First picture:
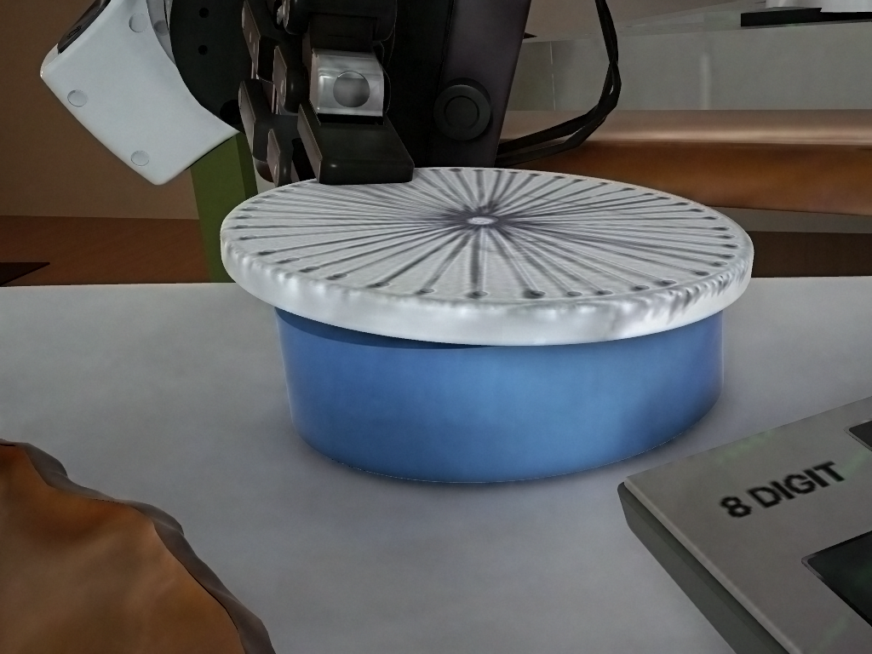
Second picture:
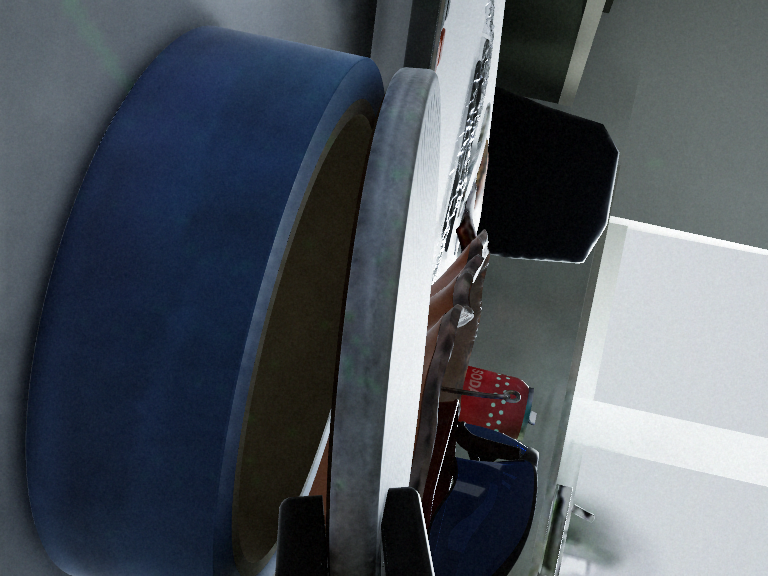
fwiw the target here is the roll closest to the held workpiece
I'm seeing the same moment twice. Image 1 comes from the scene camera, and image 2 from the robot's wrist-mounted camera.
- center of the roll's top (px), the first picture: (494, 272)
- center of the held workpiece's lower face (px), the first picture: (483, 256)
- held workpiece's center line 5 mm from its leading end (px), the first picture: (484, 232)
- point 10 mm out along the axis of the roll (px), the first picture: (490, 227)
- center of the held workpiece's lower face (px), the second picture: (373, 341)
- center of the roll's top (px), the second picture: (317, 337)
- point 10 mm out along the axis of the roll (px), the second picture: (373, 350)
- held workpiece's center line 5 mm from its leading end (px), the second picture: (399, 344)
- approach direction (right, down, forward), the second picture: [-0.97, -0.23, 0.12]
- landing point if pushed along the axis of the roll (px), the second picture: (334, 331)
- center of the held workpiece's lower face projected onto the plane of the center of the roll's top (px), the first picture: (486, 294)
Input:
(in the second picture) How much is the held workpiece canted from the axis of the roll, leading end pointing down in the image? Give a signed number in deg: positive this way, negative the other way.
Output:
8
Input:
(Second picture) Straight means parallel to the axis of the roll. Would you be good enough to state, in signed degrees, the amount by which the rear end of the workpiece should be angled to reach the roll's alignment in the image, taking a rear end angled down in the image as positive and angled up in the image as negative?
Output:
+8°
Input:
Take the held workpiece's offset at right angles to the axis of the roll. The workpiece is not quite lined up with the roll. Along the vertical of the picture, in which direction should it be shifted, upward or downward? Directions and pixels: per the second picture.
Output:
Downward
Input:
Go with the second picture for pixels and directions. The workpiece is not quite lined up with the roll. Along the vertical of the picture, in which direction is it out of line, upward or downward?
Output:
Upward
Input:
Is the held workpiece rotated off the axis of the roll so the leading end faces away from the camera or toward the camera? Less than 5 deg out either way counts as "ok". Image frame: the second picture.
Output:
ok
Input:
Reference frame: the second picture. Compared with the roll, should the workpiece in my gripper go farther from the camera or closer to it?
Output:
It should go closer to the camera.
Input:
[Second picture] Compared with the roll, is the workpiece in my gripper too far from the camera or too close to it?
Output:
It's too far from the camera.
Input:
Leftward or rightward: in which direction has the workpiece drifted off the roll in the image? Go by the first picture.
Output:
Leftward
